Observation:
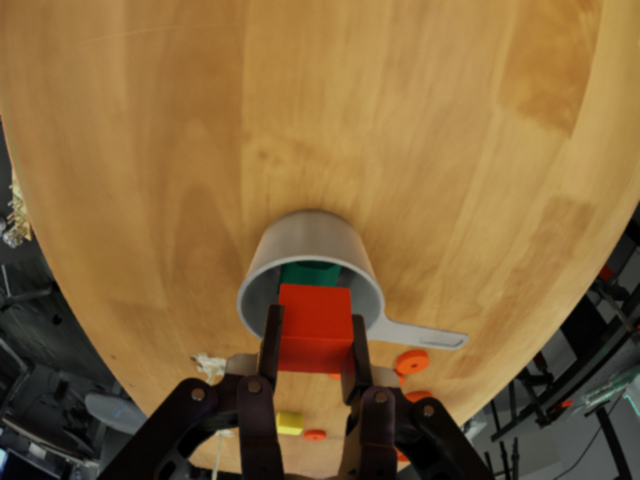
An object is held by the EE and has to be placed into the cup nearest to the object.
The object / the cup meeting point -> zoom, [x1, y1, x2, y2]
[220, 130, 490, 400]
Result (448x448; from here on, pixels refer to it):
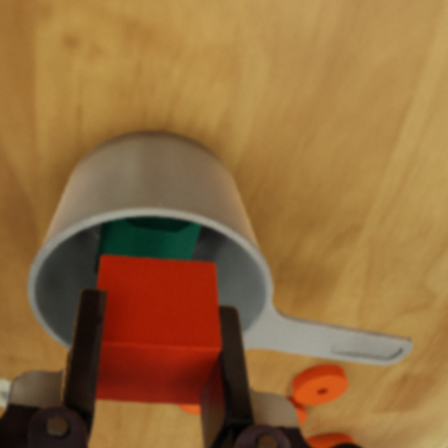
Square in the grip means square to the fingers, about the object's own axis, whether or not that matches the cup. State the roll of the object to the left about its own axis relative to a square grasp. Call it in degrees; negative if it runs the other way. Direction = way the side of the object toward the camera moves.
5
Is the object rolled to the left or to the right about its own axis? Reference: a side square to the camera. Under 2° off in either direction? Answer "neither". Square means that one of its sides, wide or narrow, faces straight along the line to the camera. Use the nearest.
right
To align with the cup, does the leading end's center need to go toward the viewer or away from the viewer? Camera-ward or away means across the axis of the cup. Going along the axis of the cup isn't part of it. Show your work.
Leading end at (154, 289), cup at (150, 305)
Gap along the axis ≈ 10.9 mm
Pushed straight in, it lands at (154, 264)
Its miss has a component of 40.4 px toward the viewer
Scale that way ≈ 2.0 px/mm
Offset = 40.4 / 2.0 = 20.2 mm
Answer: away
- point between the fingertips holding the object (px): (154, 318)
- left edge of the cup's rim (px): (36, 302)
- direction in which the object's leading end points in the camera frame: [-0.01, -0.57, 0.82]
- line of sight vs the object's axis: 47°
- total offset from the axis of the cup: 20.3 mm
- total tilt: 1°
